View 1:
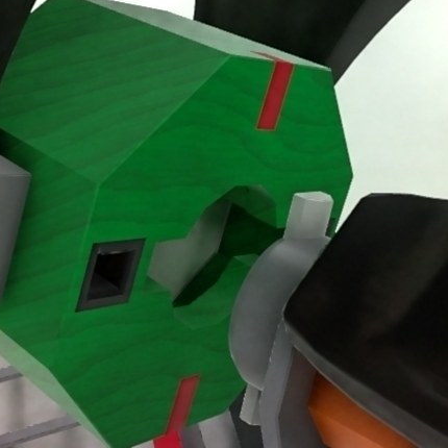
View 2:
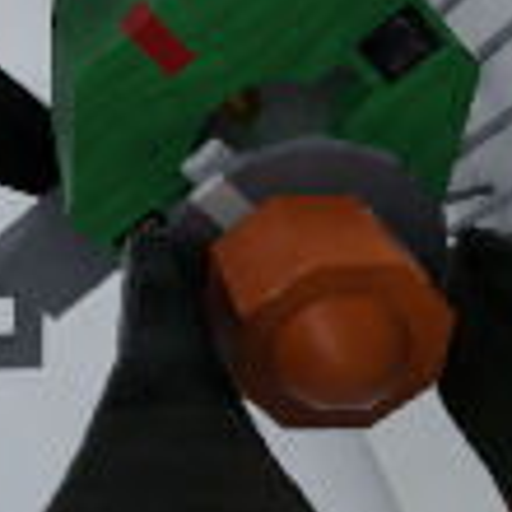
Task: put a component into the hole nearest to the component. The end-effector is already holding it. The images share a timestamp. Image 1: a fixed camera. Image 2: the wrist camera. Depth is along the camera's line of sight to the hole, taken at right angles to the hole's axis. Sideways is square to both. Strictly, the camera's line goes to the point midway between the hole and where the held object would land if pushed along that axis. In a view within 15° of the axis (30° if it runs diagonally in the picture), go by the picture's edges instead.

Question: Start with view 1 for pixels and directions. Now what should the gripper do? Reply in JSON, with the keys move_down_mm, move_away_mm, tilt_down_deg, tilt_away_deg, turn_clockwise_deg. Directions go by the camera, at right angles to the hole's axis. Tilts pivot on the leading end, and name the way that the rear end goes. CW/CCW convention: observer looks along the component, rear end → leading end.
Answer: {"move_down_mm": -2.4, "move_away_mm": 4.9, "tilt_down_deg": 4, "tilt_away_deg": 1, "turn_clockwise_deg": 0}
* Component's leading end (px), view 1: (273, 302)
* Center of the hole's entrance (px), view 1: (226, 257)
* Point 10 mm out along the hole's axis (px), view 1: (273, 284)
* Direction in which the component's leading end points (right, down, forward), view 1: [-0.75, -0.27, 0.60]
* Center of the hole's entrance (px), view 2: (268, 148)
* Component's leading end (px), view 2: (269, 216)
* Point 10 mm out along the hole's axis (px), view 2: (288, 180)
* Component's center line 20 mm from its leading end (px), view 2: (310, 293)
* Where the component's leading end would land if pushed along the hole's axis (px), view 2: (243, 169)
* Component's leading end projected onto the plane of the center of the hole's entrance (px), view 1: (204, 262)
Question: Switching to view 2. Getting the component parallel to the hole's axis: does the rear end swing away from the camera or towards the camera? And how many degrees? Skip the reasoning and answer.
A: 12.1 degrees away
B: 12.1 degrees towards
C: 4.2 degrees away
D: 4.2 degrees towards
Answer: C
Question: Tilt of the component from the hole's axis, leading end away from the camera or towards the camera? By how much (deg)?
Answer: 4.2 degrees away
